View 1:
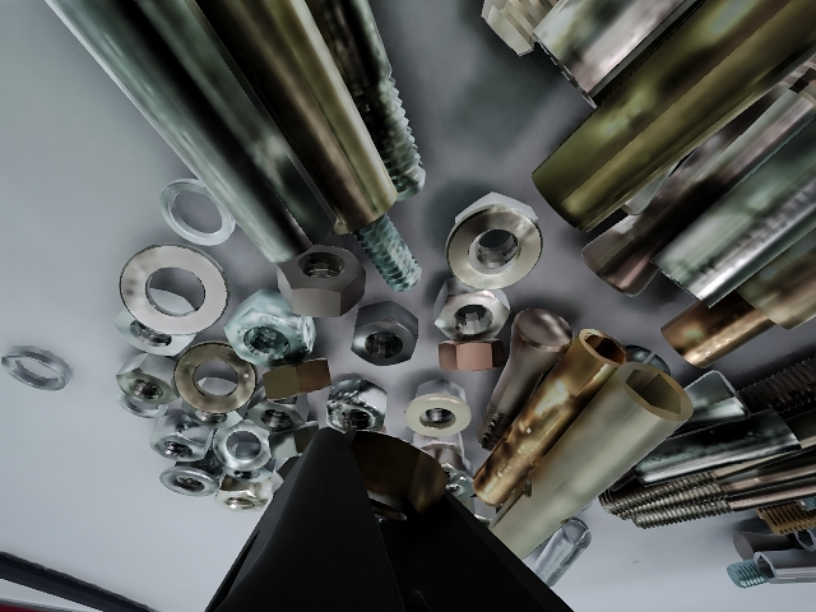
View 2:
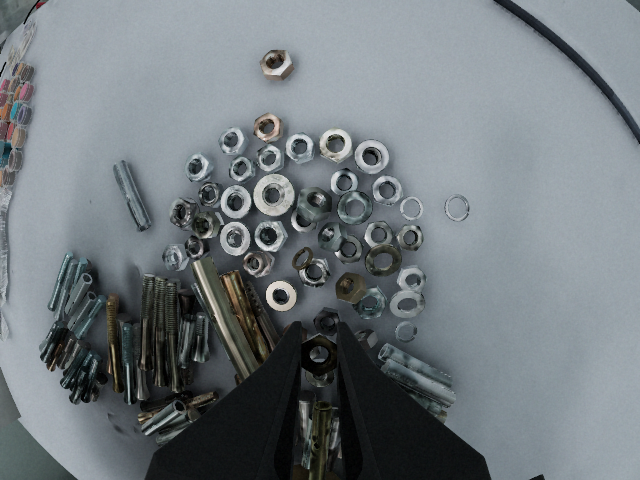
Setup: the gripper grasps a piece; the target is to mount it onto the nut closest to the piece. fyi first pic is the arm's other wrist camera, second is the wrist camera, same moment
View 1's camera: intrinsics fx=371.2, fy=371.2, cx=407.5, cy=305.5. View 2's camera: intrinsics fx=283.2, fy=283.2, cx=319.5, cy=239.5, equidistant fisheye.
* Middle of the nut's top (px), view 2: (327, 323)
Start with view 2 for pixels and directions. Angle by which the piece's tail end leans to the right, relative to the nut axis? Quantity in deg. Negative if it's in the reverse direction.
+3.6
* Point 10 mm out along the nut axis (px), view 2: (325, 331)
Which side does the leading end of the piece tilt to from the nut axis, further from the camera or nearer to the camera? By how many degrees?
19.3 deg further
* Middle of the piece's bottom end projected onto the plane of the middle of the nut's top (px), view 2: (325, 330)
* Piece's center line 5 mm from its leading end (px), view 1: (379, 489)
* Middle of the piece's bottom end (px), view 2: (318, 353)
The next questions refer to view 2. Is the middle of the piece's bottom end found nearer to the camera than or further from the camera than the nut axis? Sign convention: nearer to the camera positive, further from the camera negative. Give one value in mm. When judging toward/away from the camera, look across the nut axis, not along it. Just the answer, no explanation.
-3.7
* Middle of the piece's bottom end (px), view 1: (391, 453)
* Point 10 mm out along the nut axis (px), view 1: (380, 385)
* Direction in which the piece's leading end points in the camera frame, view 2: [-0.02, 0.23, 0.97]
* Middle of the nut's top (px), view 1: (383, 345)
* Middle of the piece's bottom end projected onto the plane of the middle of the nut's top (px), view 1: (396, 335)
